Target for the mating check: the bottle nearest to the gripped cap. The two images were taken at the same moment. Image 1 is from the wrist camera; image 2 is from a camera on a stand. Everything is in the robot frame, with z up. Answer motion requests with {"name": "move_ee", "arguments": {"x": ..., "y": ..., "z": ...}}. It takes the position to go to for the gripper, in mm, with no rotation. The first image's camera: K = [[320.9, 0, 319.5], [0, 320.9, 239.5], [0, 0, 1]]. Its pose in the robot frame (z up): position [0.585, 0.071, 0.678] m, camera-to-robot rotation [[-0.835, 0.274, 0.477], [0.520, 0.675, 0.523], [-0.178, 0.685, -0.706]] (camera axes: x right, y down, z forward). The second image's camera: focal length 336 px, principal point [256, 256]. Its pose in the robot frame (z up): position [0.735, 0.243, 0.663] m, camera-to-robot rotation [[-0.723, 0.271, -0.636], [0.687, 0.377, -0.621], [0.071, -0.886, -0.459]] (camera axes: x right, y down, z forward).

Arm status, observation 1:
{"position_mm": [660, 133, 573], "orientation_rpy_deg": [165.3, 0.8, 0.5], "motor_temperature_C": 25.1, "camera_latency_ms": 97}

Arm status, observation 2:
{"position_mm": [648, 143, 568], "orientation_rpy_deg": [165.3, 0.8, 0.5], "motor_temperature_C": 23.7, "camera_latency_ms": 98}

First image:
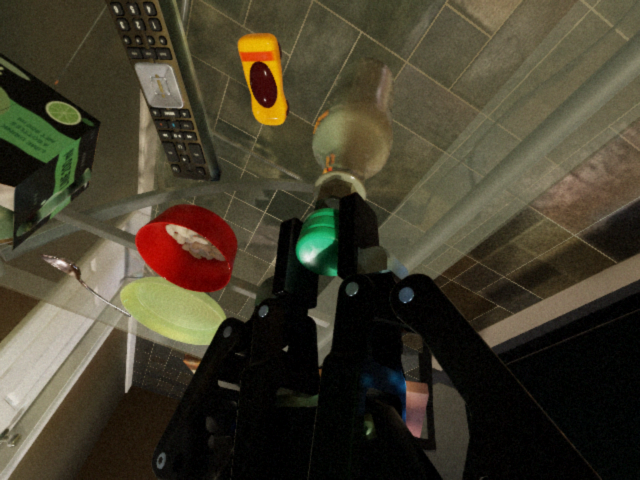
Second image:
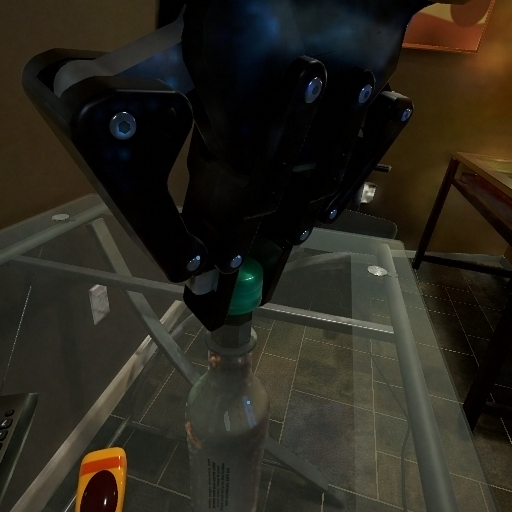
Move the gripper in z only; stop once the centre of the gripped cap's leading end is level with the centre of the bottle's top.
{"name": "move_ee", "arguments": {"x": 648, "y": 143, "z": 558}}

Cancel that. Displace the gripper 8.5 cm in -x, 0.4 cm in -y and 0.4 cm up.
{"name": "move_ee", "arguments": {"x": 563, "y": 139, "z": 572}}

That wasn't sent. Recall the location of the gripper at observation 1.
[660, 133, 573]

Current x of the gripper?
648
